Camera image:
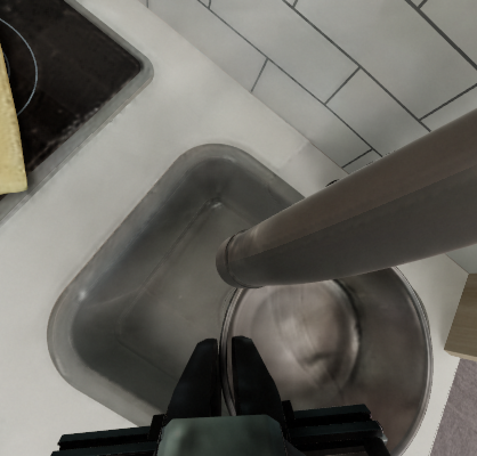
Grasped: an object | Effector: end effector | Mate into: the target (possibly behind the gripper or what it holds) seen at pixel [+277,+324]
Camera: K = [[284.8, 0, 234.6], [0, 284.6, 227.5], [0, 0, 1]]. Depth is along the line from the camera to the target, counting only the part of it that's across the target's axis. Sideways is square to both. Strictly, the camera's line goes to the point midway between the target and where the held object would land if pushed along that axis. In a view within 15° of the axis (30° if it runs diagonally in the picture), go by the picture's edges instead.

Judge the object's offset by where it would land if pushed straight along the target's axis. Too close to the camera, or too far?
Too far.

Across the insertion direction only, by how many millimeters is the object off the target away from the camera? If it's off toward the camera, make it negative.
+9.6 mm

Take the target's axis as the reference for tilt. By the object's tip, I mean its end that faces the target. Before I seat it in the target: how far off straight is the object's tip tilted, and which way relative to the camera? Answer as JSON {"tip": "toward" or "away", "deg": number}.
{"tip": "away", "deg": 3}

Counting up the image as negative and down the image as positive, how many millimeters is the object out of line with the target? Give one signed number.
+2.7 mm
